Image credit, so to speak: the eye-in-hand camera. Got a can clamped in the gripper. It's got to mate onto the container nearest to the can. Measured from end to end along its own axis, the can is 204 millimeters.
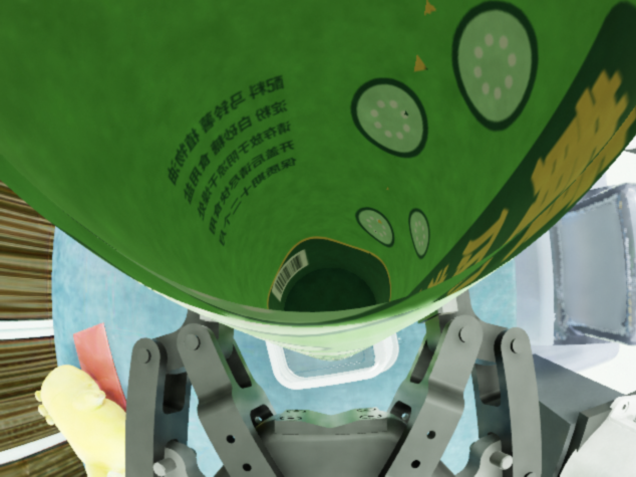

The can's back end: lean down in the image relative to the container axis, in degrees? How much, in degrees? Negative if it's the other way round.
-17
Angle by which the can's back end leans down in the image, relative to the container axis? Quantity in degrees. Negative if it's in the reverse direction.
-17
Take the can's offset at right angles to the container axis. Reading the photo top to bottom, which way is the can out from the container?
Toward the top
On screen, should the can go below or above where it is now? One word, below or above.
below
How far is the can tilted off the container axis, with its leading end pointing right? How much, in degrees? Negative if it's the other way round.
-7
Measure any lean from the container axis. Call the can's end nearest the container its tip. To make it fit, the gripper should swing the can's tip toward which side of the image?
Right
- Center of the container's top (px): [313, 313]
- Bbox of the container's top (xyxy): [248, 226, 384, 389]
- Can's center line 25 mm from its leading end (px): [330, 305]
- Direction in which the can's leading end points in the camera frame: [0.05, 0.44, 0.90]
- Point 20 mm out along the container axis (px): [307, 316]
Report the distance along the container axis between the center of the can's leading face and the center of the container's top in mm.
Hard to tell when looking along the axis: roughly 4 to 26 mm. A look from the side would settle it.
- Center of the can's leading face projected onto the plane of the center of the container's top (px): [334, 310]
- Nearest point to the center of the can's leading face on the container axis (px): [308, 316]
